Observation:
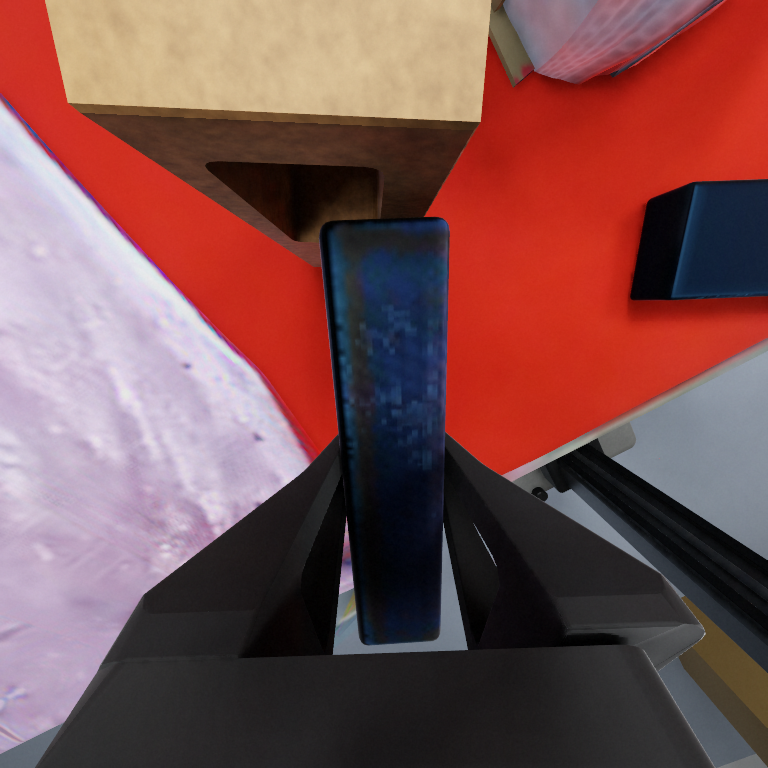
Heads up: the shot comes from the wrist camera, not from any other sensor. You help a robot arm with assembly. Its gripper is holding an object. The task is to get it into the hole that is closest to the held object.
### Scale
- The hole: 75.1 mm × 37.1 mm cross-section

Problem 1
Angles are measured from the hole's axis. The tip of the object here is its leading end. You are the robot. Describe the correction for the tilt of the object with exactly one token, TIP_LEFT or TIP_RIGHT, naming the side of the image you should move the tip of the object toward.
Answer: TIP_RIGHT

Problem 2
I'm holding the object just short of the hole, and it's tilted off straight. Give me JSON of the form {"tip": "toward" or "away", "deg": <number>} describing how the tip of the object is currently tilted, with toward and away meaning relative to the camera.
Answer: {"tip": "toward", "deg": 2}

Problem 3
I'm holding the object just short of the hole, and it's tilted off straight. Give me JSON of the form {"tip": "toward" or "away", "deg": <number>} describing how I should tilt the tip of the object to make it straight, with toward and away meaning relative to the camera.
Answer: {"tip": "away", "deg": 2}

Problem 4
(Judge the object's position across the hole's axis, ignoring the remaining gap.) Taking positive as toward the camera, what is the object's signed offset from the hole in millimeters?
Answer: -7.7 mm

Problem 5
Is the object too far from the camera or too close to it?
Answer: Too far from the camera, by 7.7 mm.

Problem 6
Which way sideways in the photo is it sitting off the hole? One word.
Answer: right

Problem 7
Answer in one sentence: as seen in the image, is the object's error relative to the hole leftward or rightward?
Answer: Its error is rightward.
